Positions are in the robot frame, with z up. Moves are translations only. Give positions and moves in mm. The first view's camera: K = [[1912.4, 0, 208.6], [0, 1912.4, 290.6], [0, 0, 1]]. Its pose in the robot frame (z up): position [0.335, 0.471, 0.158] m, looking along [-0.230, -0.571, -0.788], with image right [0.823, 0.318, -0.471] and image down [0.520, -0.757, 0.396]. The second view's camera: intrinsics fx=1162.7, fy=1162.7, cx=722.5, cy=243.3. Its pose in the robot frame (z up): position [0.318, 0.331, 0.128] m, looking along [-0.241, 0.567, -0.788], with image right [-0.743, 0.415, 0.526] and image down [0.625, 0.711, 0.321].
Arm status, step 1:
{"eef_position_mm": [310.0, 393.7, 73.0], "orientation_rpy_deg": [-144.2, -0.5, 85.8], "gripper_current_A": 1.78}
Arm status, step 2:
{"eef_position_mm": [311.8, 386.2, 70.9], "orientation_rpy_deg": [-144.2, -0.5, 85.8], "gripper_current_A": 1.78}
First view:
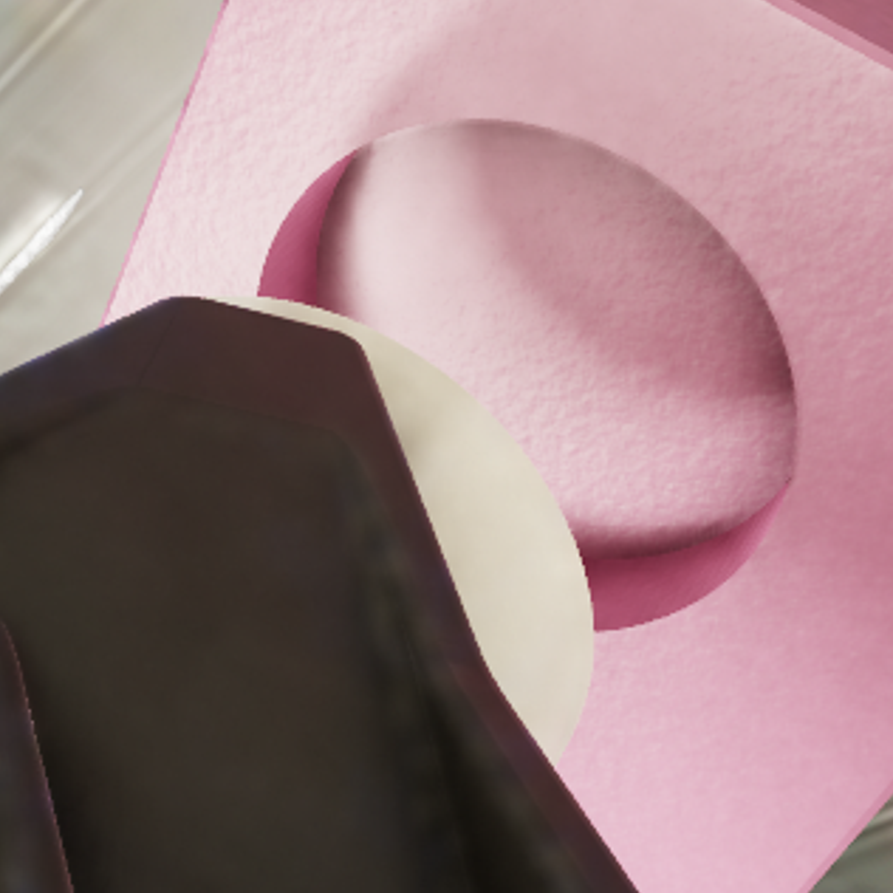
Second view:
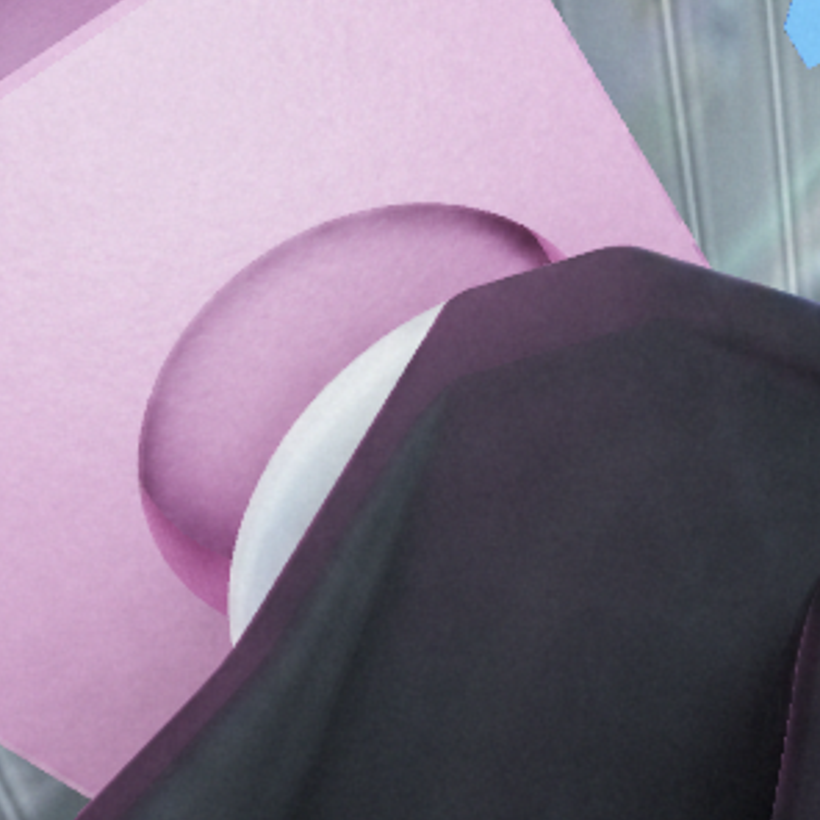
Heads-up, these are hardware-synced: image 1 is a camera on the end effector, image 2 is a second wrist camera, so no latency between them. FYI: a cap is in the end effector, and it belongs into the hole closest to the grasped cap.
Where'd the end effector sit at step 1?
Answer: [310.0, 393.7, 73.0]

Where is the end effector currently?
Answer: [311.8, 386.2, 70.9]

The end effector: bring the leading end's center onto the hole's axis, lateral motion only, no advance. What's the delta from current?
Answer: [3.7, 3.4, 0.0]
